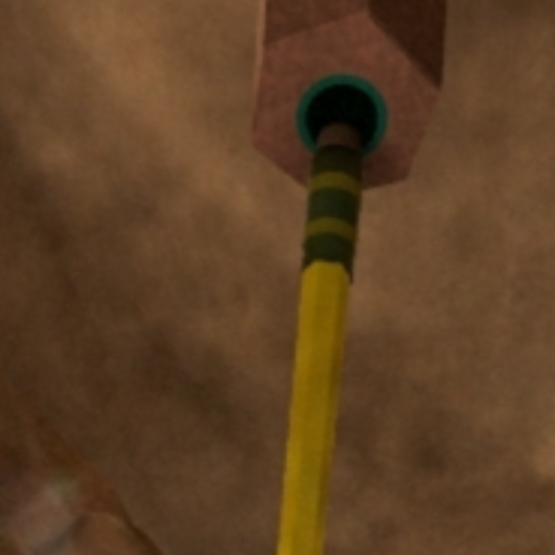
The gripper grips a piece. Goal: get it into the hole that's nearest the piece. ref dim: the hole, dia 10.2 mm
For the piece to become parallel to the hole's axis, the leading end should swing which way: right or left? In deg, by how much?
Left, 3°
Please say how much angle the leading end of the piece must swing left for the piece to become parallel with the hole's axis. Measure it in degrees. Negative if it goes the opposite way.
+3
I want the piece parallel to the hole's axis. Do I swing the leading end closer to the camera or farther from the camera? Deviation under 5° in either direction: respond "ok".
Farther
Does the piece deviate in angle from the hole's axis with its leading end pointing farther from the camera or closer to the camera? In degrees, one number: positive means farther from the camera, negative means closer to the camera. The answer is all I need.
-9
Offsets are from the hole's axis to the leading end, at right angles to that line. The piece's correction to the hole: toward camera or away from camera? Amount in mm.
Toward camera, 1.6 mm.
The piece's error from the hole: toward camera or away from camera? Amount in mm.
Away from camera, 1.6 mm.
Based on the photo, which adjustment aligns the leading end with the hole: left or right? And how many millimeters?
Right, 0.1 mm
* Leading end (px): (340, 134)
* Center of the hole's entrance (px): (341, 121)
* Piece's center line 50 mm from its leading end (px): (304, 510)
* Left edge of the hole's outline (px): (304, 119)
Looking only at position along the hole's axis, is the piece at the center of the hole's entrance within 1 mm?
Yes
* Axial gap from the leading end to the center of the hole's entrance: 0.4 mm
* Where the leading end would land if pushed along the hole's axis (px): (340, 131)
